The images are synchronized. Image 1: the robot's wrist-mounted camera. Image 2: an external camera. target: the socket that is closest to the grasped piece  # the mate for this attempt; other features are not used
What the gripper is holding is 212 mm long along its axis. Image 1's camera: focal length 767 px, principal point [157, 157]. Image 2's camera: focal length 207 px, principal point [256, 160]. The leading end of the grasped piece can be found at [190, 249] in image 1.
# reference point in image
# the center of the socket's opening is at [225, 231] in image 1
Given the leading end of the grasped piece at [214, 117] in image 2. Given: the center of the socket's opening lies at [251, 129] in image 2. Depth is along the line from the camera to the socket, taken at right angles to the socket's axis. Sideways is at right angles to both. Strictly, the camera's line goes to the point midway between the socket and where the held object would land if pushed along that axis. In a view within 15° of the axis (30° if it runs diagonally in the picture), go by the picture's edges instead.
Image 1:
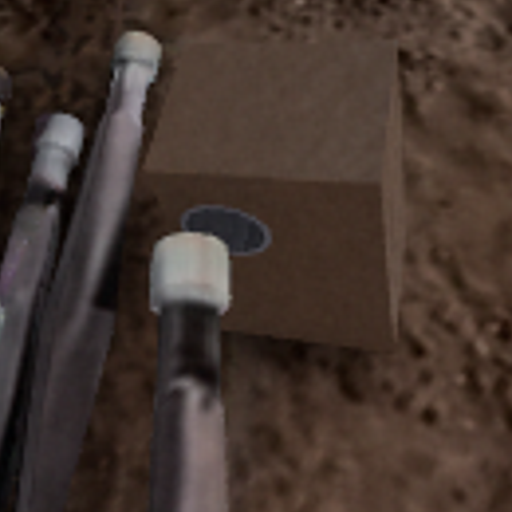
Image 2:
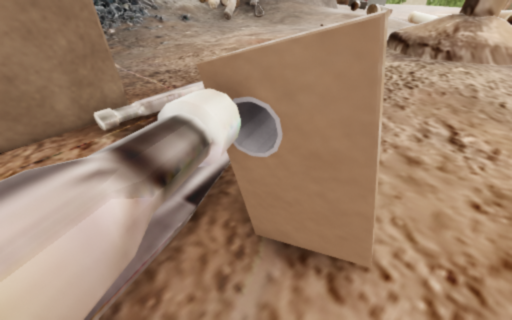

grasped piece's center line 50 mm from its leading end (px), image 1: [187, 437]
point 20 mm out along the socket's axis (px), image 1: [209, 294]
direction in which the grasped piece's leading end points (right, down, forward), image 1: [0.04, -0.76, 0.65]
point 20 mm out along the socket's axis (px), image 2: [221, 155]
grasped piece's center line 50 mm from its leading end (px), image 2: [60, 234]
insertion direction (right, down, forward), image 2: [0.47, -0.53, 0.71]
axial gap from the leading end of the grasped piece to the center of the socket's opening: 12.4 mm
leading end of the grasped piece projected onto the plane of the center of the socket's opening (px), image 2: [234, 105]
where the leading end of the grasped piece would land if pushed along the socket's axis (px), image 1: [201, 210]
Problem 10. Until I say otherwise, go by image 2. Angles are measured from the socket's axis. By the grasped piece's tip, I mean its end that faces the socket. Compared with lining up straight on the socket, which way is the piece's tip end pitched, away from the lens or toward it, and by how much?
Away from the lens, 13.4°
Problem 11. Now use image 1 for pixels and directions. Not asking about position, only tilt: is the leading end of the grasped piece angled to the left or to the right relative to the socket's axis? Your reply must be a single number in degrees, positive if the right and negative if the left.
-12.1
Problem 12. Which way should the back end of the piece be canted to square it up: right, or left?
It should be canted left.
